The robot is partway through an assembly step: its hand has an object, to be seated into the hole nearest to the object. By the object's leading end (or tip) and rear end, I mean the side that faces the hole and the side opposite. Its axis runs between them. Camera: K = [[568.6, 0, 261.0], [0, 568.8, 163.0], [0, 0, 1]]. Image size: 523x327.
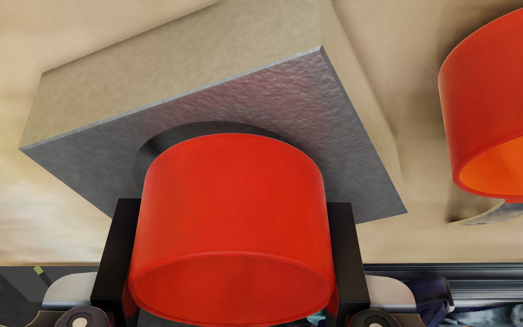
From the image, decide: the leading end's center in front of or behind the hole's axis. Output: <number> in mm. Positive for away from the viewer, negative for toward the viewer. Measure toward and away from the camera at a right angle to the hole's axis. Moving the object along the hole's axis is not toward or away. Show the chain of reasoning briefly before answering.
Leading end at [234, 180], hole at [222, 178]
Gap along the axis ≈ 3.6 mm
Pushed straight in, it lands at [235, 170]
Its miss has a component of 8.8 px toward the viewer
Scale that way ≈ 1.93 px/mm
Offset = 8.8 / 1.93 = 4.6 mm
So: -4.6

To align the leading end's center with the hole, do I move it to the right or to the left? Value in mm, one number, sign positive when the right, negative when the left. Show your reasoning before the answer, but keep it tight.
Leading end at [234, 180], hole at [222, 178]
Gap along the axis ≈ 3.6 mm
Pushed straight in, it lands at [235, 170]
Its miss has a component of 12.8 px to the right
Scale that way ≈ 3.38 px/mm
Offset = 12.8 / 3.38 = 3.8 mm
So: -3.8

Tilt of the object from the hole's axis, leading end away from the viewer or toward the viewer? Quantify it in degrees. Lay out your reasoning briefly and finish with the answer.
Leading end at [234, 180]
30 mm back along its center line: [232, 278]
If it were straight, that would be at [231, 275]
The difference has a component of 2.2 px away from the viewer
At about 1.64 px/mm, that's 2.2 / 1.64 = 1.3 mm
Its rear end leans asin(1.3 / 30) = 2° that way, so its leading end points toward the viewer
So: toward, 2°
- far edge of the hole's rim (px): [220, 222]
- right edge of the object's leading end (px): [319, 182]
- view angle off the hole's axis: 56°
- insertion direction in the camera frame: [0.00, -0.81, 0.59]
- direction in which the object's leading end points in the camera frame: [-0.01, -0.83, 0.55]
